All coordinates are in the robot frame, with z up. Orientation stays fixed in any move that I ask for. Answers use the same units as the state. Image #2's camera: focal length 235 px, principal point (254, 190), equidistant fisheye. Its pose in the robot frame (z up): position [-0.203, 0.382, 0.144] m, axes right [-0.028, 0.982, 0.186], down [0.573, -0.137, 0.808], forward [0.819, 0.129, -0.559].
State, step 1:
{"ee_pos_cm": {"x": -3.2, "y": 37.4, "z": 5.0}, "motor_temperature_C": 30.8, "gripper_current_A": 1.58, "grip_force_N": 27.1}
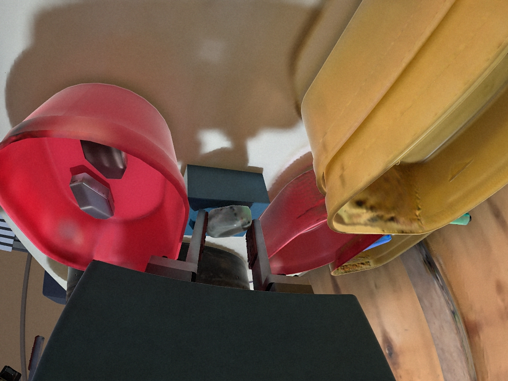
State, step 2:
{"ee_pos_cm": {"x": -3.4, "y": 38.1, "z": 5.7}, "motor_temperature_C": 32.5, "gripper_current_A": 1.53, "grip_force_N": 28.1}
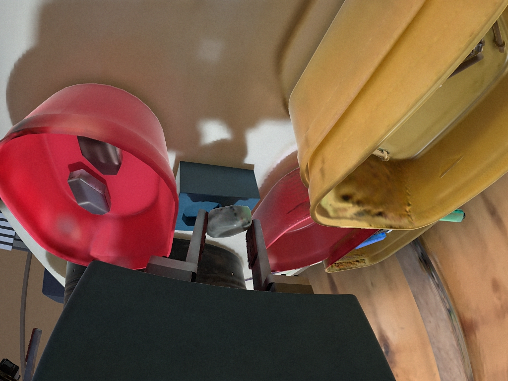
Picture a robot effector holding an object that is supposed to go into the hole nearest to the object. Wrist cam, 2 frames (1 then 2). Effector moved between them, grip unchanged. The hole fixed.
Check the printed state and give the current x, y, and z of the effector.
{"x": -3.4, "y": 38.1, "z": 5.7}

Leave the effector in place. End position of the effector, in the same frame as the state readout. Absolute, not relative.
{"x": -3.4, "y": 38.1, "z": 5.7}

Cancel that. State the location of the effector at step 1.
{"x": -3.2, "y": 37.4, "z": 5.0}
